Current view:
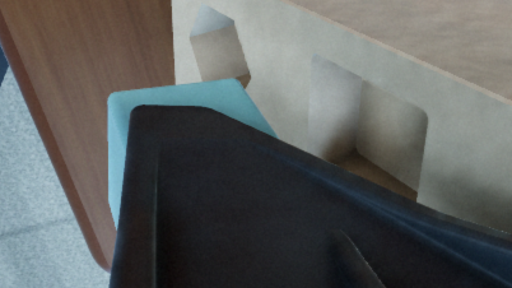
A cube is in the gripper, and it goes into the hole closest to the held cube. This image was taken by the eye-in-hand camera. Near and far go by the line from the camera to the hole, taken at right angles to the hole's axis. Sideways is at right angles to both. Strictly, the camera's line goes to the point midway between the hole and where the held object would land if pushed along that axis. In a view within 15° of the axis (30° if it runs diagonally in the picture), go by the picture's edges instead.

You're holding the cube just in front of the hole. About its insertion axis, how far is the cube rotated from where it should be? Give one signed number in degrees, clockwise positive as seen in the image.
+5°

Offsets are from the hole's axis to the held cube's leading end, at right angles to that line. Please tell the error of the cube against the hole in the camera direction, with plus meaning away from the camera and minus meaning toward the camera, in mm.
+3 mm

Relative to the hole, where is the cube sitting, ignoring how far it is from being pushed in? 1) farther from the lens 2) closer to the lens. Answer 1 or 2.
1

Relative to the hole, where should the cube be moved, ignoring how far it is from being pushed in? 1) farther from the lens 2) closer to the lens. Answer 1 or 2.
2

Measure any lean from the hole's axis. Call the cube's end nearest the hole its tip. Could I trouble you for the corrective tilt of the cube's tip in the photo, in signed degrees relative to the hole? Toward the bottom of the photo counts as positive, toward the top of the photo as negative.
-12°

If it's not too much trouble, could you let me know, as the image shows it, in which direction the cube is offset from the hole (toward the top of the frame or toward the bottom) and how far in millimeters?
Toward the top of the frame, 3 mm

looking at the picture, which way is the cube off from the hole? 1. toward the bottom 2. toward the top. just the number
2

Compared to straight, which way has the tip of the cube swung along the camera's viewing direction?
Toward the camera

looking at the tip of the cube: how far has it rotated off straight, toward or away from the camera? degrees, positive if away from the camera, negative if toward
-7°
